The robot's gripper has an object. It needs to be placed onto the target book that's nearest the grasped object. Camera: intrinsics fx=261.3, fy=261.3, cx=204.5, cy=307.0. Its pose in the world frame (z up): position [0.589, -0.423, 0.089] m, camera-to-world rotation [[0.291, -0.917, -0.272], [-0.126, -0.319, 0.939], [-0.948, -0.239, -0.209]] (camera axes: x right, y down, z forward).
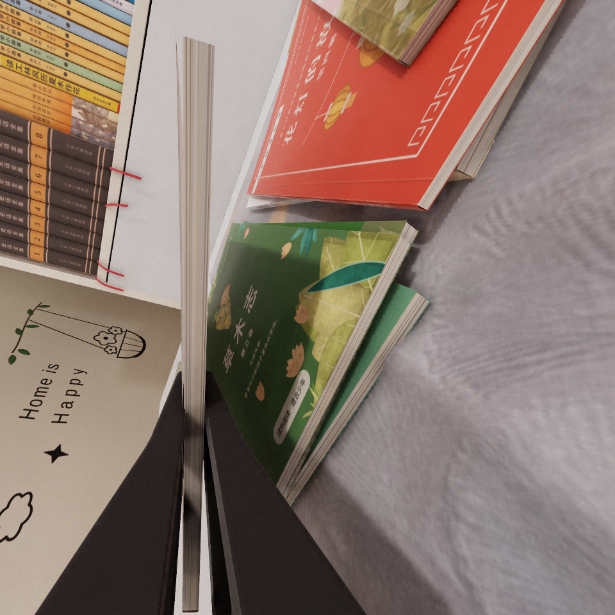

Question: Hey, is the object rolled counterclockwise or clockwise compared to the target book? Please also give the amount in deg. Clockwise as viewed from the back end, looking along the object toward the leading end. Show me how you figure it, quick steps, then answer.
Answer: Across its leading end, its midline runs from (195, 412) to (199, 180)
Matched to the target book, that would run from (194, 406) to (200, 177)
So it's rolled about 5° counterclockwise
Final answer: counterclockwise, 5 deg

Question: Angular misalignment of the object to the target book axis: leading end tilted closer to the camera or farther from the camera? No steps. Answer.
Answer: closer

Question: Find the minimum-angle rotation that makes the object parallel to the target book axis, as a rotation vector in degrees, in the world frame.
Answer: [5, 15, 0]

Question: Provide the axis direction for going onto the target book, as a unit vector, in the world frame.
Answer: [0.00, 0.00, -1.00]

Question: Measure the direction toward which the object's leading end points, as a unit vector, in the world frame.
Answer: [0.26, -0.08, -0.96]

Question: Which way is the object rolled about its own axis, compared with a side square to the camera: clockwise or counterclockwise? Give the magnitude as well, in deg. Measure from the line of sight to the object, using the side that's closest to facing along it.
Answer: clockwise, 13 deg

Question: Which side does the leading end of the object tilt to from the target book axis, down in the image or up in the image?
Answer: up

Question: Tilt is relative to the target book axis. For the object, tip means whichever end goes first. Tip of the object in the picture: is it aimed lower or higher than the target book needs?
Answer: higher

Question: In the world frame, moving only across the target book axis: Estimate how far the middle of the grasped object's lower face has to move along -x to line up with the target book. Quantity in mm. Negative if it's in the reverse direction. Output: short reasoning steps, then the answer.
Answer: Move down in the image ≈ 10.5 mm, along [-0.95, -0.31, 0.00]
Move farther from the camera ≈ 18.7 mm, along [-0.31, 0.95, 0.00]
x: 10.5 × -0.95 + 18.7 × -0.31 = -15.8 mm
Final answer: 15.8

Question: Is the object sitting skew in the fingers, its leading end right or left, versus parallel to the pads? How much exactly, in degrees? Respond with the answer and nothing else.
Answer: right, 90 deg
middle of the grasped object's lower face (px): (197, 307)
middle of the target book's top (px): (230, 330)
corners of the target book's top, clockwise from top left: (232, 222), (401, 233), (226, 584), (190, 352)
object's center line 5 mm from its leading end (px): (190, 307)
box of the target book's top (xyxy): [190, 222, 401, 584]
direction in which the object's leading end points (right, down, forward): [1.00, 0.01, 0.05]
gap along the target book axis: 34.2 mm
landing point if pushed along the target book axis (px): (241, 318)
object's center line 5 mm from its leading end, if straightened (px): (190, 306)
